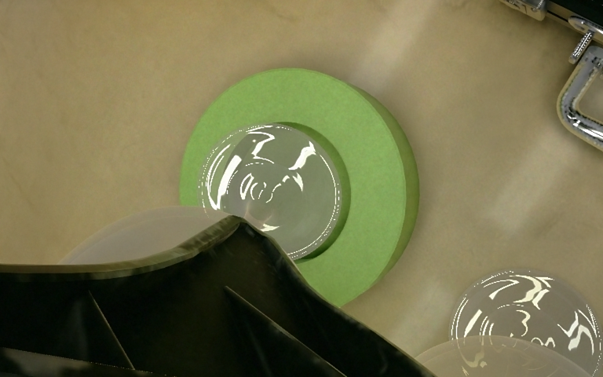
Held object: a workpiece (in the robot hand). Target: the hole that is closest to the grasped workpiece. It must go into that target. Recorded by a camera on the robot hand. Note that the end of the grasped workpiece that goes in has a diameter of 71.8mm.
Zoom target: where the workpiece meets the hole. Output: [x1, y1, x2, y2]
[140, 100, 410, 370]
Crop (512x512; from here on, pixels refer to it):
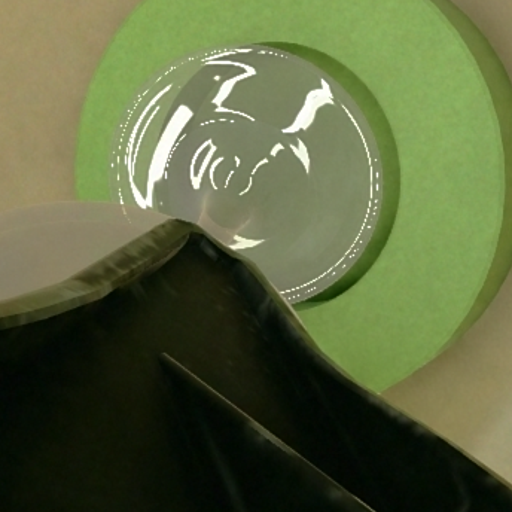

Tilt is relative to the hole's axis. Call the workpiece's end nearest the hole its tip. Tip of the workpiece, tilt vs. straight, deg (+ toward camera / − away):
-13.5°

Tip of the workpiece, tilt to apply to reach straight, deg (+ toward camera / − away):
13.5°

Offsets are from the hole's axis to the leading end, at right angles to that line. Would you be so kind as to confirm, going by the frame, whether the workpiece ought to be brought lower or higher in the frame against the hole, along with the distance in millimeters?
Lower, 0.6 mm

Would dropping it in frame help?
Yes

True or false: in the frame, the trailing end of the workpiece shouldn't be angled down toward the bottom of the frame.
True
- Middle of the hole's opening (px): x=271, y=177
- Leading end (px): x=245, y=178
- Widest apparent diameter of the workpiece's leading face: 275 px
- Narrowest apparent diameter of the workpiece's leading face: 256 px
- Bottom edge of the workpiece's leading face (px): x=269, y=304
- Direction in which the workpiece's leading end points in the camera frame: [0.13, -0.30, 0.95]
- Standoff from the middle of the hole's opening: 16.4 mm
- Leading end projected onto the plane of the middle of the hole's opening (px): x=271, y=175
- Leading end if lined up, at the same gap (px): x=245, y=181
